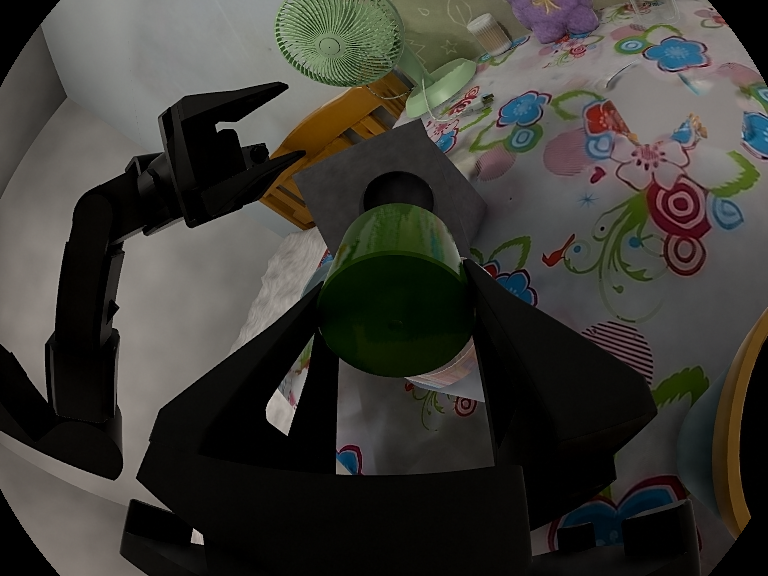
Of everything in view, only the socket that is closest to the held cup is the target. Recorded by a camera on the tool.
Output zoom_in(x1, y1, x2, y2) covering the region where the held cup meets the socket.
zoom_in(260, 120, 500, 360)
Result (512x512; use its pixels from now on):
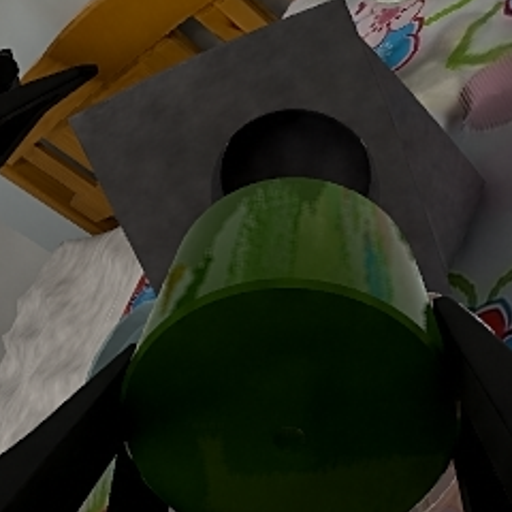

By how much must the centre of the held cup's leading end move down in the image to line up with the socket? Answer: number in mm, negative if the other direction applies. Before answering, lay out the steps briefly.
Leading end at (294, 298), socket at (295, 193)
Gap along the axis ≈ 71.3 mm
Pushed straight in, it lands at (296, 214)
Its miss has a component of 21.0 px down in the image
Scale that way ≈ 3.11 px/mm
Offset = 21.0 / 3.11 = 6.8 mm
So: -6.8

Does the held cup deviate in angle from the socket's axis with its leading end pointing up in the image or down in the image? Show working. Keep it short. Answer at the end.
Leading end at (294, 298)
30 mm back along its center line: (291, 380)
If it were straight, that would be at (293, 366)
The difference has a component of 14.9 px down in the image
At about 5.31 px/mm, that's 14.9 / 5.31 = 2.8 mm
Its back end leans asin(2.8 / 30) = 5° that way, so its leading end points up in the image
So: Up
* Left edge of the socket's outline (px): (210, 192)
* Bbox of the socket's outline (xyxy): [211, 109, 380, 272]
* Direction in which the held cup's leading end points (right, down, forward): [0.06, -0.54, 0.84]
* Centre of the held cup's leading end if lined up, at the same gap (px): (293, 267)
